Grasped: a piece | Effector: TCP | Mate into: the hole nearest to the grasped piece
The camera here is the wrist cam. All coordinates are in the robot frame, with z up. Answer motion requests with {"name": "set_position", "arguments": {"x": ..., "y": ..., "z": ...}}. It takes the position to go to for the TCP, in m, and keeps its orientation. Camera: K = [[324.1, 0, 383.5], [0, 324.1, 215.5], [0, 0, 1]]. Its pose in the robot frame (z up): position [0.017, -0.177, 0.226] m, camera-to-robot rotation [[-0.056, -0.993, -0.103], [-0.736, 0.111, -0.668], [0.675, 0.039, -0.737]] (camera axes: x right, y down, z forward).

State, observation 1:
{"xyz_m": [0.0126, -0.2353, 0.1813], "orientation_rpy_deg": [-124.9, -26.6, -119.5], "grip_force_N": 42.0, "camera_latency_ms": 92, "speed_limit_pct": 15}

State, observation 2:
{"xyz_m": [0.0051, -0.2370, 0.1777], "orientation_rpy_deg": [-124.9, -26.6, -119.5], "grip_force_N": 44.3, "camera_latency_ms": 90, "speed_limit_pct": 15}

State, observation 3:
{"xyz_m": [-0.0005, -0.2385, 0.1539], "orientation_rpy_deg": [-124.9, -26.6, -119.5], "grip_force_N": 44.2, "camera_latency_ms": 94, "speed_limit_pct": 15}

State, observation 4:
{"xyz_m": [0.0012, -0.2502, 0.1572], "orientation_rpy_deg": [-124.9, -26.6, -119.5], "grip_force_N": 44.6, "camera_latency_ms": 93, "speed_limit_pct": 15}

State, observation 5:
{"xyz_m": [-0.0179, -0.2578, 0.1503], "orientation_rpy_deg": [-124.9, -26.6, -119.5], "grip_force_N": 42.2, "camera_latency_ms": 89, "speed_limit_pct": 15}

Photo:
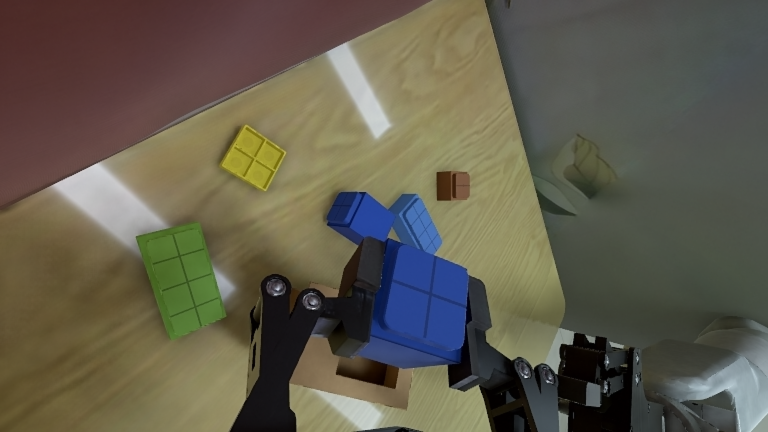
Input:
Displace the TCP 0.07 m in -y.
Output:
{"name": "set_position", "arguments": {"x": -0.0179, "y": -0.3278, "z": 0.1503}}

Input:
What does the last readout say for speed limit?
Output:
15%

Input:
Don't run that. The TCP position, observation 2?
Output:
[0.0051, -0.2370, 0.1777]

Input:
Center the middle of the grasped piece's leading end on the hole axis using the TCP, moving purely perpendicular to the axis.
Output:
{"name": "set_position", "arguments": {"x": -0.0286, "y": -0.2629, "z": 0.1588}}
